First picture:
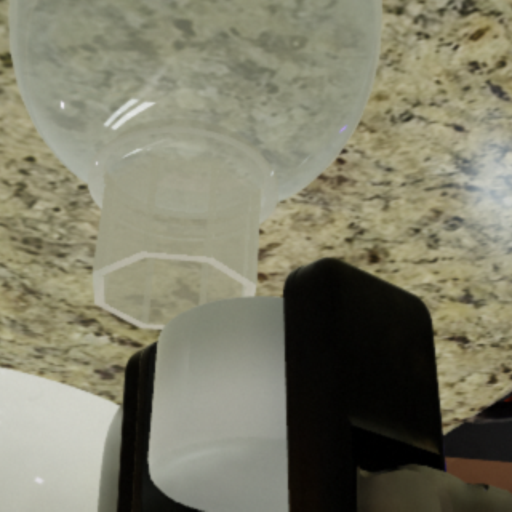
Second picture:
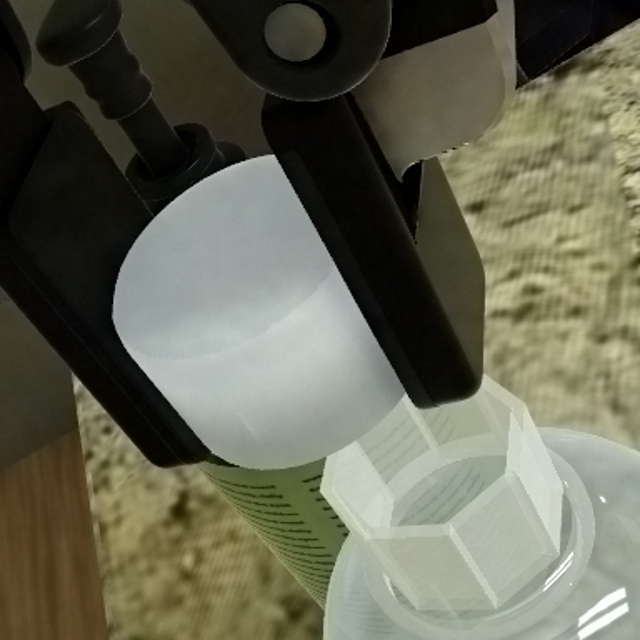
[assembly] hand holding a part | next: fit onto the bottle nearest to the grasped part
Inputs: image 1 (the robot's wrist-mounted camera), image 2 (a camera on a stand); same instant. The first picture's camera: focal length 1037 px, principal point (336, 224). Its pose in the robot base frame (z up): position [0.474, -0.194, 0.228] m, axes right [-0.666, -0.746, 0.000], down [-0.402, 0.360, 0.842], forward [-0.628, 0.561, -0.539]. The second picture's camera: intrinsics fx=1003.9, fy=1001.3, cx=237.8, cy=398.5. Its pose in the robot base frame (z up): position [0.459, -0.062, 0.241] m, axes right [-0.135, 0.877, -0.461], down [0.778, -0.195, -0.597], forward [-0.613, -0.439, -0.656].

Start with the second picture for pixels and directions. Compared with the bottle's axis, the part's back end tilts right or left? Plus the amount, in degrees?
0°
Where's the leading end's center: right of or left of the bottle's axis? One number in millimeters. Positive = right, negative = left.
-5.4
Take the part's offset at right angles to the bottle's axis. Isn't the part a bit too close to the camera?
No
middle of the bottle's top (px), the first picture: (173, 294)
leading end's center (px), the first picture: (267, 347)
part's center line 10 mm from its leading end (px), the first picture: (264, 418)
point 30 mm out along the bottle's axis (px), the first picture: (153, 508)
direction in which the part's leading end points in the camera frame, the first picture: [0.00, -0.84, 0.55]
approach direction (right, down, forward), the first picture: [0.00, -0.84, 0.54]
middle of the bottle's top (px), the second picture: (419, 448)
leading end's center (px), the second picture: (305, 361)
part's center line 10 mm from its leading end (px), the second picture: (264, 303)
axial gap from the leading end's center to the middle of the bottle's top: 8.5 mm
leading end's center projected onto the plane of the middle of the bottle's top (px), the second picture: (335, 407)
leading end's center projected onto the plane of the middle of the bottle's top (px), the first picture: (269, 291)
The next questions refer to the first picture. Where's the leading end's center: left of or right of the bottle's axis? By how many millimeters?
13.2 mm right
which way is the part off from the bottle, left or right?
right
